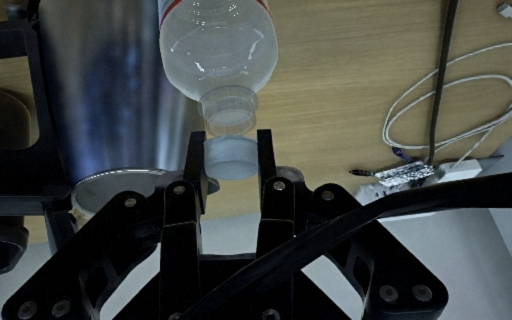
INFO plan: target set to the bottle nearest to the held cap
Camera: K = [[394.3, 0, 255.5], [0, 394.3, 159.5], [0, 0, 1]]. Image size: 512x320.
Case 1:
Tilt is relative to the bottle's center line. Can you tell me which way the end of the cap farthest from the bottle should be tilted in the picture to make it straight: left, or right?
Right
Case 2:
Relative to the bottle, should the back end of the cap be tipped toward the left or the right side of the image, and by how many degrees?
Toward the right side, 6 degrees
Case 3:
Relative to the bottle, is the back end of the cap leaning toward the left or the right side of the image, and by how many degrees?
Toward the left side, 6 degrees
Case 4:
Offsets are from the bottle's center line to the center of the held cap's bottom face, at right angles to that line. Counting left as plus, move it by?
-1.8 mm
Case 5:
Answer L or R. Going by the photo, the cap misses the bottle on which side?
L
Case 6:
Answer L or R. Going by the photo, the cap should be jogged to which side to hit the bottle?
R
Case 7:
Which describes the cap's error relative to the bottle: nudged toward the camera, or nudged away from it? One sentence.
It's nudged away from the camera.
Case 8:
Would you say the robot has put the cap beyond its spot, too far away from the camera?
Yes
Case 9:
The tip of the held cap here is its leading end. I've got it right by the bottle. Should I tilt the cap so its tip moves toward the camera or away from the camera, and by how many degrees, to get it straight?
Tip away from the camera, 6°
